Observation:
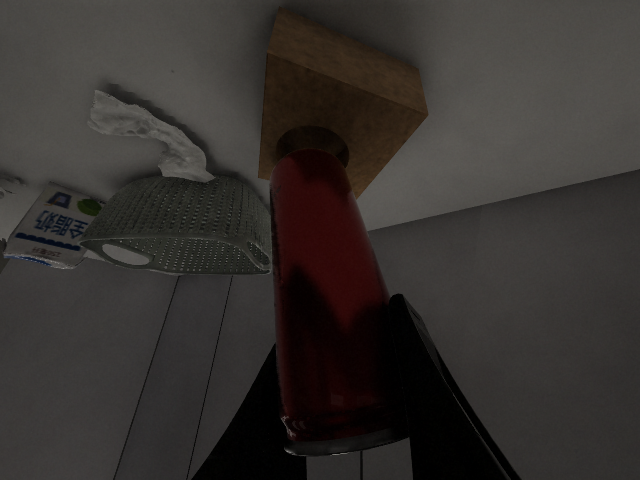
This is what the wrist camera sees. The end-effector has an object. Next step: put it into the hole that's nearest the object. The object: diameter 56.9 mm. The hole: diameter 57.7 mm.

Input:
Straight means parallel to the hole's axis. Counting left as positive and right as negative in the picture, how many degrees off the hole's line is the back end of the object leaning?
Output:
-11°
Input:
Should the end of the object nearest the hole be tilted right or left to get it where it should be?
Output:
right
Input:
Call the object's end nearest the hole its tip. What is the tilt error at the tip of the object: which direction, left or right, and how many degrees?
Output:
Left, 11°
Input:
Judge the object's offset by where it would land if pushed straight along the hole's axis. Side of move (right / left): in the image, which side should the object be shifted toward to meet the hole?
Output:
Right
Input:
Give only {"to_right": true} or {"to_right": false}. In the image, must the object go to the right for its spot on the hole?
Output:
{"to_right": true}
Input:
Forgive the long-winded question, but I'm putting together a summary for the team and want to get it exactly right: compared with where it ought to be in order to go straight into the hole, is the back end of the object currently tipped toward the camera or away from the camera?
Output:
Toward
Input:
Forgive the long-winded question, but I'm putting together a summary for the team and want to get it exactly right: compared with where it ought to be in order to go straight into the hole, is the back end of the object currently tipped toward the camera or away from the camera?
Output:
Toward
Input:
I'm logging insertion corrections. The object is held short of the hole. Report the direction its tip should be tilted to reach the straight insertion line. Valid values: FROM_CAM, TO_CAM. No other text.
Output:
TO_CAM
